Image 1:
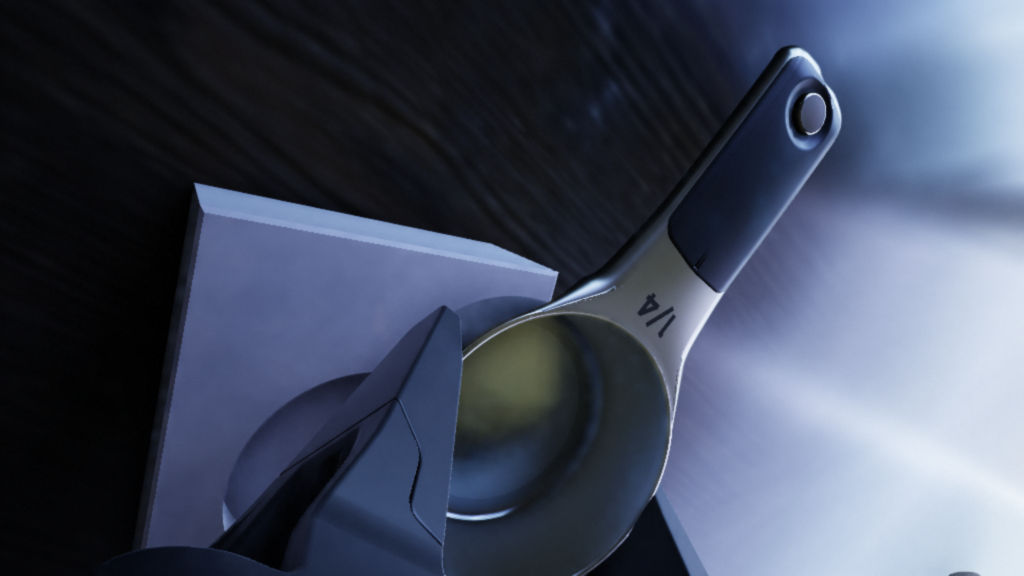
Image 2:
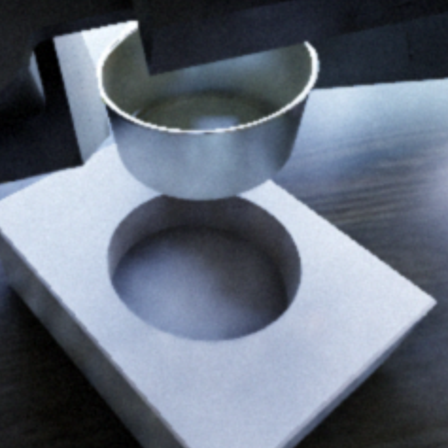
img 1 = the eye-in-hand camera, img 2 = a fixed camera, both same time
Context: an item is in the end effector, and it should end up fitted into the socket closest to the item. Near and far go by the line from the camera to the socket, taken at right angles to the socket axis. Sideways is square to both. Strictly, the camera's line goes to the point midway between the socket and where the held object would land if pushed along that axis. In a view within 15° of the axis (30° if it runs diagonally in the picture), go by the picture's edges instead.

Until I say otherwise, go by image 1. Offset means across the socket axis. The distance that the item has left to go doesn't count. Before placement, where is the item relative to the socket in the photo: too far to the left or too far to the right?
It's too far to the right.
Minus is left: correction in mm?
-35 mm
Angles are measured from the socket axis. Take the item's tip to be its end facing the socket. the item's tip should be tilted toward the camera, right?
yes
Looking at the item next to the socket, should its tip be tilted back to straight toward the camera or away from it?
Its tip should be tilted back toward the camera.
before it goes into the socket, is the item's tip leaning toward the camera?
no
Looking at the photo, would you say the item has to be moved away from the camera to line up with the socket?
Yes
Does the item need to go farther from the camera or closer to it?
Farther from the camera, by 3 mm.
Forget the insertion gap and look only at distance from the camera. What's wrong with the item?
Too close to the camera.
